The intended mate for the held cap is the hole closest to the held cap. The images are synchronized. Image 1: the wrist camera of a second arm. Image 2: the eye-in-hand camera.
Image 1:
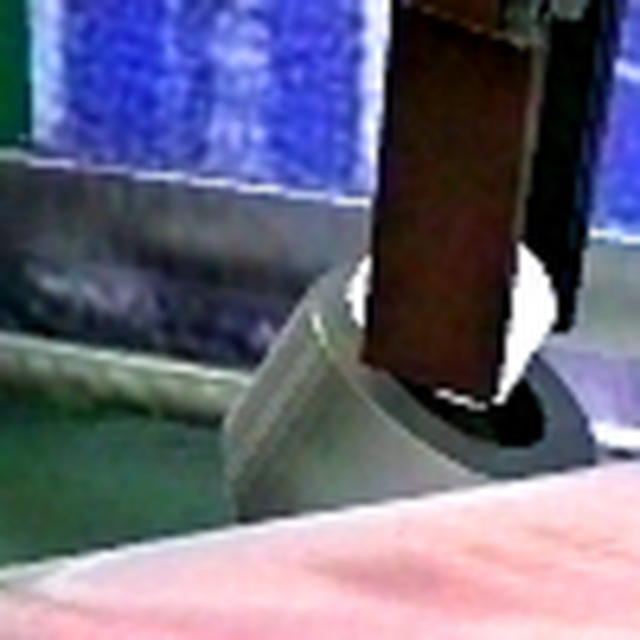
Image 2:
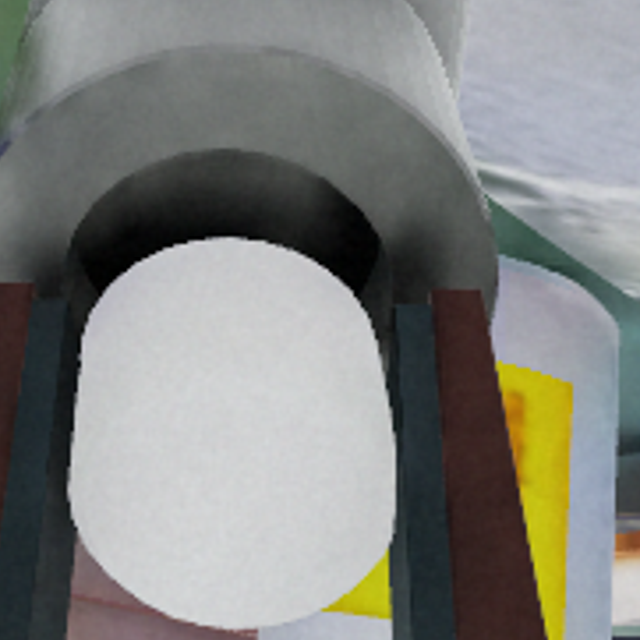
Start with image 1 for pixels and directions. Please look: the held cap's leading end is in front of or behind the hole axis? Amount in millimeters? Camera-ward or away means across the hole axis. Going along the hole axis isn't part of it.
1 mm behind
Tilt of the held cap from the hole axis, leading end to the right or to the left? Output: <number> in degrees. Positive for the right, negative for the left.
-1
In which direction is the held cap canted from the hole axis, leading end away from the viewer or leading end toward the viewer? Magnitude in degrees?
1° toward
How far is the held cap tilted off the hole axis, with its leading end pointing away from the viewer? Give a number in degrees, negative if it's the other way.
-1
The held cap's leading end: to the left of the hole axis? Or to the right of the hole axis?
Left
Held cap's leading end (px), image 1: x=429, y=339
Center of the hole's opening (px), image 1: x=460, y=377
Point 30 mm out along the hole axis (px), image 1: x=552, y=242
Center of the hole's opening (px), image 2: x=227, y=294
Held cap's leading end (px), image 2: x=229, y=367
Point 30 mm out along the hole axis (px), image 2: x=226, y=522
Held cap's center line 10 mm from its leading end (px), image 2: x=226, y=435
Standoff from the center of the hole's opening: 2 mm
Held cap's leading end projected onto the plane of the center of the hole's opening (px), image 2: x=229, y=354
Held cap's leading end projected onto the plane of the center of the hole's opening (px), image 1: x=423, y=348
